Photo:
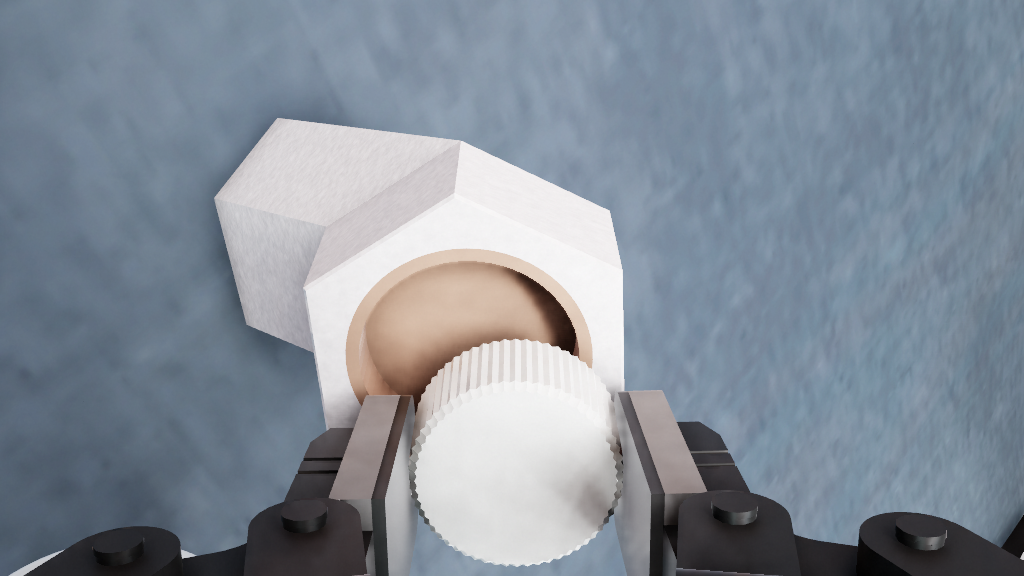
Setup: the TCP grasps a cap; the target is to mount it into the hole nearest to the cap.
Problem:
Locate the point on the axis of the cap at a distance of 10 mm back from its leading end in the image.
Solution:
(516, 465)

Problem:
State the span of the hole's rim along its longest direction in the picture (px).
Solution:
220

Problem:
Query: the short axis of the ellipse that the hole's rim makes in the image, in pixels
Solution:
189

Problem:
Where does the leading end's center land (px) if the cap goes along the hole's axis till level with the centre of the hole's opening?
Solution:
(516, 422)

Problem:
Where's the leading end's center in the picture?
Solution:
(516, 430)

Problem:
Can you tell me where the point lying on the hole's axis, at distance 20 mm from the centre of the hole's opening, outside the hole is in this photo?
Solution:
(464, 437)

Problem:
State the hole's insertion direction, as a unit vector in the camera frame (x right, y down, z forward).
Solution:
[0.00, -0.45, 0.89]

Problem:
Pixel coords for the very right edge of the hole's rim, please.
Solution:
(579, 363)

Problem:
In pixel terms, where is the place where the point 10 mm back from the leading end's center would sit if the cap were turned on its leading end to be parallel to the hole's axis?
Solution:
(516, 470)

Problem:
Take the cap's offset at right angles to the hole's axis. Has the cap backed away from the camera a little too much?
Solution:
Yes

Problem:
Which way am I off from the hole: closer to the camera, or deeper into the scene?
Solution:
Deeper into the scene.

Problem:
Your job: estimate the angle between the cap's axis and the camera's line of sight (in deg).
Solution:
29.8

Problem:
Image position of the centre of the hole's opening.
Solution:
(469, 360)

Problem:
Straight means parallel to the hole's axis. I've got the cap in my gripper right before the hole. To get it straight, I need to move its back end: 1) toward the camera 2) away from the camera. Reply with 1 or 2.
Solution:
2

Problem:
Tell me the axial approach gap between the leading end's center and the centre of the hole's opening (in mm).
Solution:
2.3
